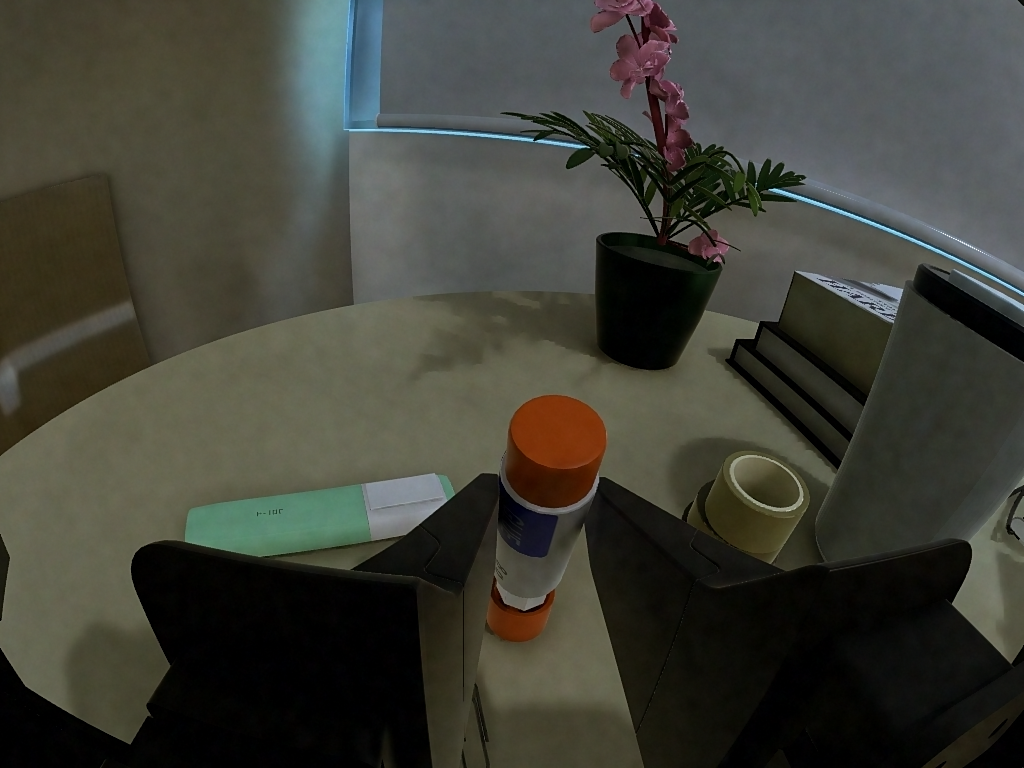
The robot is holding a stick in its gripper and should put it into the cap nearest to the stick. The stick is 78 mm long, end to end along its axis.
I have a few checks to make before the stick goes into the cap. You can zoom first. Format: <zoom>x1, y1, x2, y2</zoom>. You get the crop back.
<zoom>400, 420, 650, 670</zoom>
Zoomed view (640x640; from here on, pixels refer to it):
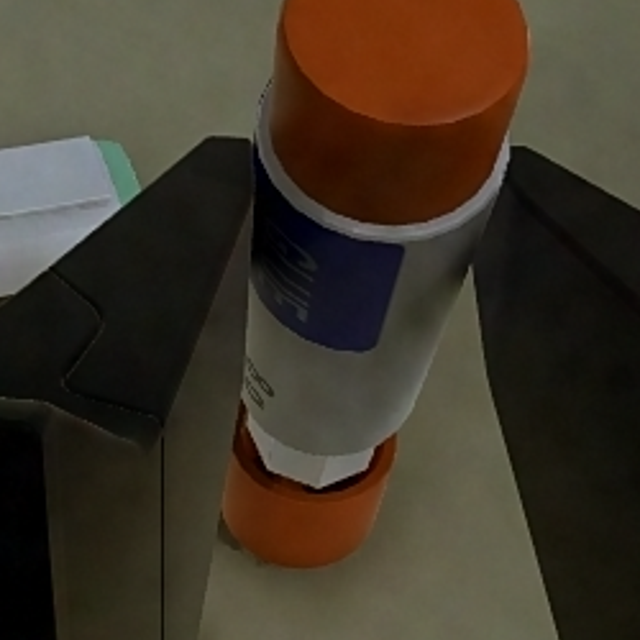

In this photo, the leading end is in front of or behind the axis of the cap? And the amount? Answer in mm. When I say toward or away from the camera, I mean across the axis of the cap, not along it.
in front, 2.0 mm

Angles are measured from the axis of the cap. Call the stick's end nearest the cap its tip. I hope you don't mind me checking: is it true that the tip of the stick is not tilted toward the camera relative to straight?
Yes
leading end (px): (315, 424)
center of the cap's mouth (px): (313, 434)
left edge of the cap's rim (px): (242, 419)
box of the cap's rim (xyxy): [241, 377, 384, 494]
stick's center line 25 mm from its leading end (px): (335, 341)
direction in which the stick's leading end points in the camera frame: [-0.06, 0.71, 0.70]
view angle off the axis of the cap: 35°
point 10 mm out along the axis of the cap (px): (323, 389)
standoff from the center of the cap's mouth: 5.0 mm
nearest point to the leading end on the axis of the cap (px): (318, 412)
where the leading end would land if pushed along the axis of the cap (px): (311, 446)
